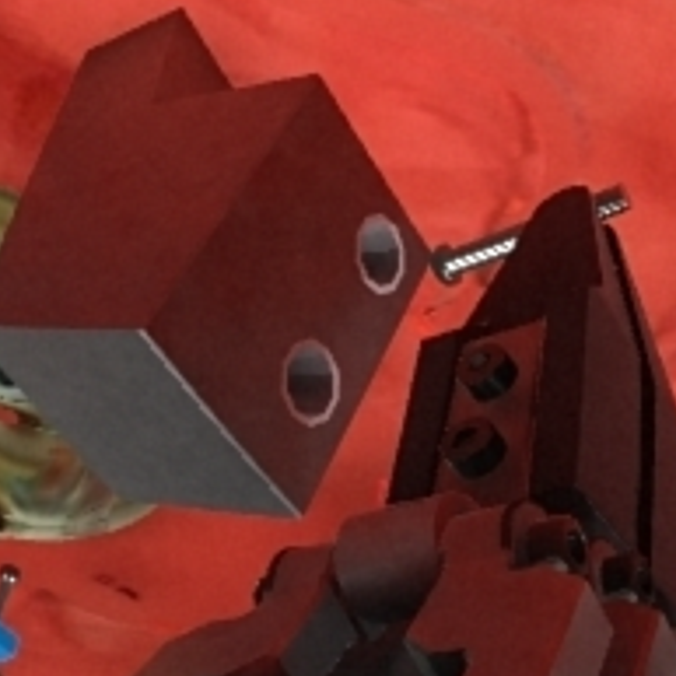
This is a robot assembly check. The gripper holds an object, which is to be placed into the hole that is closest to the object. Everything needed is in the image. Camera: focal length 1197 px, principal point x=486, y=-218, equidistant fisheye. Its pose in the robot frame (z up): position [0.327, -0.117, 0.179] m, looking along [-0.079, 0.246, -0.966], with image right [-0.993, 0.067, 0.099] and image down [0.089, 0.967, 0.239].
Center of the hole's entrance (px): x=380, y=253
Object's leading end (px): x=436, y=269
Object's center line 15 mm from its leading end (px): x=533, y=232
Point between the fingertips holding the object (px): x=571, y=206
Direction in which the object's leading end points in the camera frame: [-0.88, 0.44, 0.19]
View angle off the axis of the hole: 54 degrees
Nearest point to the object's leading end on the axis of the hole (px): x=433, y=248
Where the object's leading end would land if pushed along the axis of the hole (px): x=383, y=274
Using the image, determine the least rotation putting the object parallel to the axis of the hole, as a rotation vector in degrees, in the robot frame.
[-7, 15, -3]
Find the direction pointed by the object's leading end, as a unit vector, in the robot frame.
[0.90, 0.42, -0.16]
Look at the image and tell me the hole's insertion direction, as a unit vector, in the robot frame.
[0.84, 0.33, -0.43]
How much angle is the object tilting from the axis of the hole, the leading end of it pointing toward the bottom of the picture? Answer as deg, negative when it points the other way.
+13
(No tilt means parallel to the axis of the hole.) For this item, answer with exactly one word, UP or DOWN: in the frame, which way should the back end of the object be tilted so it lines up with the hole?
DOWN
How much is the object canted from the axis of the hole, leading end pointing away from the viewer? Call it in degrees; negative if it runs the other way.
-10
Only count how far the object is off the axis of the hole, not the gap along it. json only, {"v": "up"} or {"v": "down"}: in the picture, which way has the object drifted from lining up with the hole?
{"v": "down"}
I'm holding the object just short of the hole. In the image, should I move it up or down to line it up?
up
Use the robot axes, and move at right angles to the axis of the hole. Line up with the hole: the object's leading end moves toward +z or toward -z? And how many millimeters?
2 mm -z
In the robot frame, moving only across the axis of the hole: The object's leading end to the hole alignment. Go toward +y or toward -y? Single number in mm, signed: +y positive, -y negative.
-2
